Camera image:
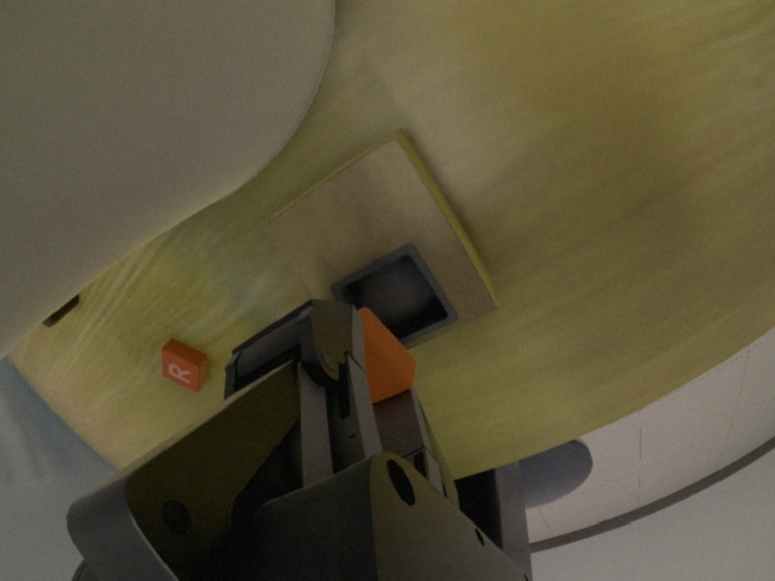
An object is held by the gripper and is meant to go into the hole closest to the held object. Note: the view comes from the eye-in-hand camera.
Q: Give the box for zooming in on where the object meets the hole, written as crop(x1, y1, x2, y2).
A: crop(200, 130, 490, 420)
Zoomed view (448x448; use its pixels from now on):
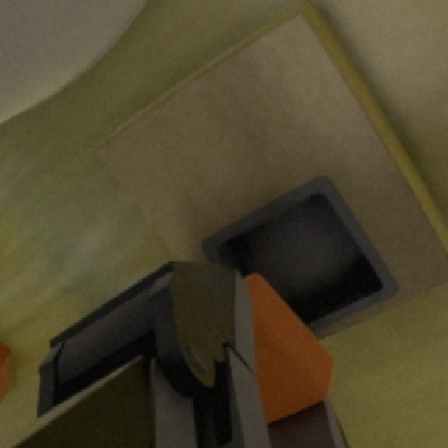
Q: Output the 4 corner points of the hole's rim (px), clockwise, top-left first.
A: [213, 247], [321, 188], [385, 288], [282, 335]
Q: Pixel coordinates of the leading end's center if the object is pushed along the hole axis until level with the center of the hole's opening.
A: [263, 295]
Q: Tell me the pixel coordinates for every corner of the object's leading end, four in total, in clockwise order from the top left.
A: [170, 324], [257, 267], [338, 359], [248, 403]
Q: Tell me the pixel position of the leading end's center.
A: [252, 342]
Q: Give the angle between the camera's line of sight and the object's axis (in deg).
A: 41°
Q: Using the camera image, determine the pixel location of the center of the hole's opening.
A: [300, 268]
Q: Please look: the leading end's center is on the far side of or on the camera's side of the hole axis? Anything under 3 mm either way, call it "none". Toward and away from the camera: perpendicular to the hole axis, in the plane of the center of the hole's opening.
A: Far side
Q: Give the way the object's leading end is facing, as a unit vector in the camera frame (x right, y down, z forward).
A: [0.20, -0.47, 0.86]
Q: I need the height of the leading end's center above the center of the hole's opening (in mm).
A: 20 mm
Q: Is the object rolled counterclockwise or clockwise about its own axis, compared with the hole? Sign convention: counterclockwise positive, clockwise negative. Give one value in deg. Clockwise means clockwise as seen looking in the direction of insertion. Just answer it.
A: 7
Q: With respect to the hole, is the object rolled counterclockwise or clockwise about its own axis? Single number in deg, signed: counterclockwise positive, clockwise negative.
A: 7
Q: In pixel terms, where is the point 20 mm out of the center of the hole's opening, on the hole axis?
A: [293, 313]
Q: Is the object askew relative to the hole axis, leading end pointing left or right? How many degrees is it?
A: Right, 6°
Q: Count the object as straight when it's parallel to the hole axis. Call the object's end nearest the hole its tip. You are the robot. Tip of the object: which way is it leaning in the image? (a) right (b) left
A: a
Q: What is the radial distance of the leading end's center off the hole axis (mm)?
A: 14 mm
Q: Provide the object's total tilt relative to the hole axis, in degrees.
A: 6°
